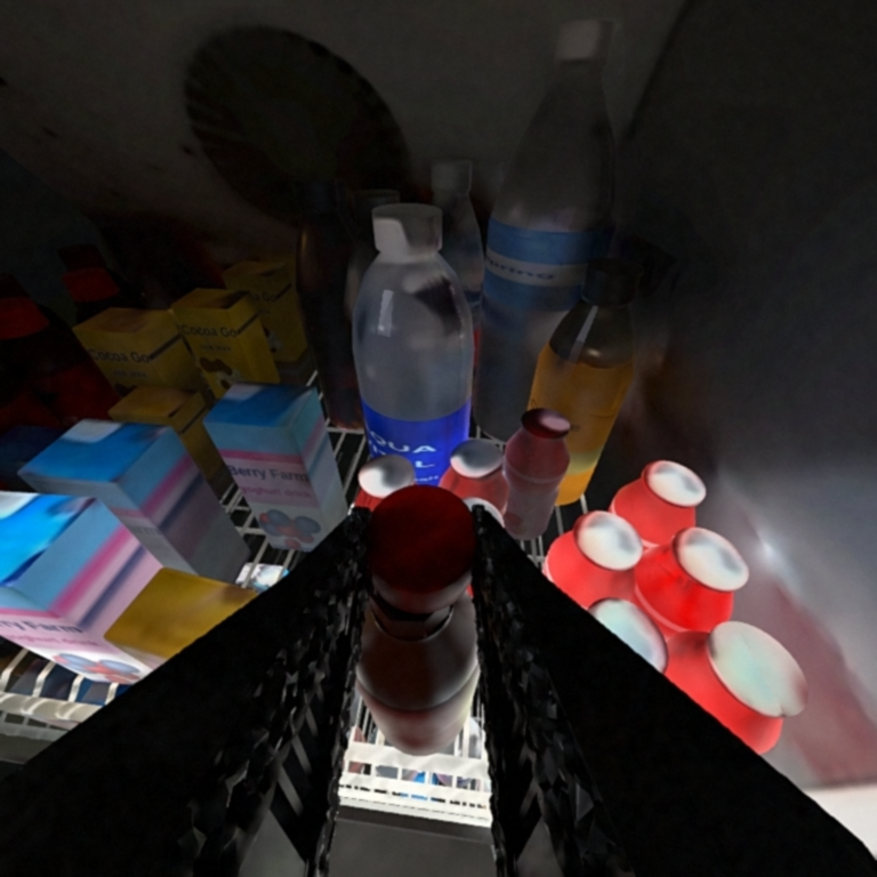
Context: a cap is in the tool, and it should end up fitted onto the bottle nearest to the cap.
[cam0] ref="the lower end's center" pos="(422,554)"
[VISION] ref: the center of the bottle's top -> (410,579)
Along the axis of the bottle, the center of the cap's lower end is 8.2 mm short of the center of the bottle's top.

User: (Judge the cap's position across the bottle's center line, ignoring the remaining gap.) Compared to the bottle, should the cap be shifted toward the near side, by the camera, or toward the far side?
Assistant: Toward the near side, 3 mm.
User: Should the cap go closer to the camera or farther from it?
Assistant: Closer
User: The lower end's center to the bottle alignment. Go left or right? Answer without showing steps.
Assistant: left
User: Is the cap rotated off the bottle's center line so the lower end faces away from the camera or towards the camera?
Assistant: away
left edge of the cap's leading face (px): (367,560)
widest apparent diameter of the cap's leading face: 109 px
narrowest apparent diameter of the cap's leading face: 106 px
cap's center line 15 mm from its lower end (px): (421,534)
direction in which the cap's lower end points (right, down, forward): [-0.02, 0.60, 0.80]
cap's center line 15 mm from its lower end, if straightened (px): (420,524)
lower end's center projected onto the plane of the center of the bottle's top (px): (422,569)
